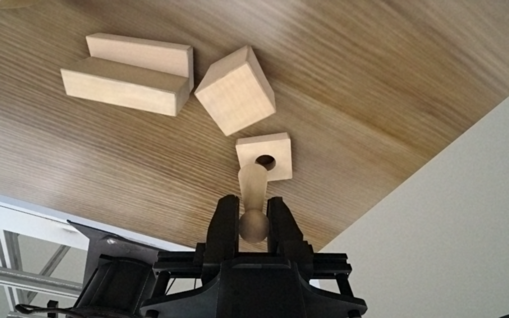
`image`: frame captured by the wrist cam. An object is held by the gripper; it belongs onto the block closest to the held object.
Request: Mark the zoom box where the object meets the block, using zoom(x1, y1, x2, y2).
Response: zoom(170, 110, 330, 270)
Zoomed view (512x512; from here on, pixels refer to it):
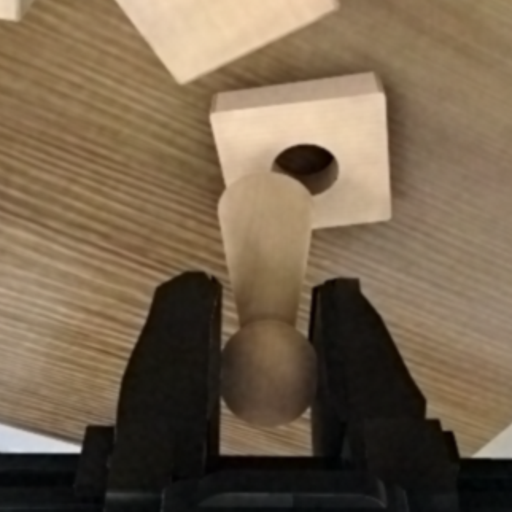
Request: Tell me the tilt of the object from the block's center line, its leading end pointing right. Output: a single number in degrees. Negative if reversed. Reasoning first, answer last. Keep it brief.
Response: Leading end at (266, 209)
50 mm back along its center line: (268, 372)
If it were straight, that would be at (263, 373)
The difference has a component of 4.6 px right
At about 5.04 px/mm, that's 4.6 / 5.04 = 0.9 mm
Its tail end leans asin(0.9 / 50) = 1° that way, so its leading end points left
Final answer: -1
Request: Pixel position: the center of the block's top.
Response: (305, 170)
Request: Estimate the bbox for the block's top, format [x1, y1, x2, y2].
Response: [208, 91, 393, 237]
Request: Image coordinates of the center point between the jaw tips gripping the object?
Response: (267, 314)
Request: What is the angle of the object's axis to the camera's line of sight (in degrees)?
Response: 40
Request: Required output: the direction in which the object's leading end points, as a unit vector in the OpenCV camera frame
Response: [-0.01, -0.59, 0.81]
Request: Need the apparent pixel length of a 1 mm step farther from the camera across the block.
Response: 2.9
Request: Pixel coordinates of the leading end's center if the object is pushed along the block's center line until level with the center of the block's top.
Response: (266, 170)
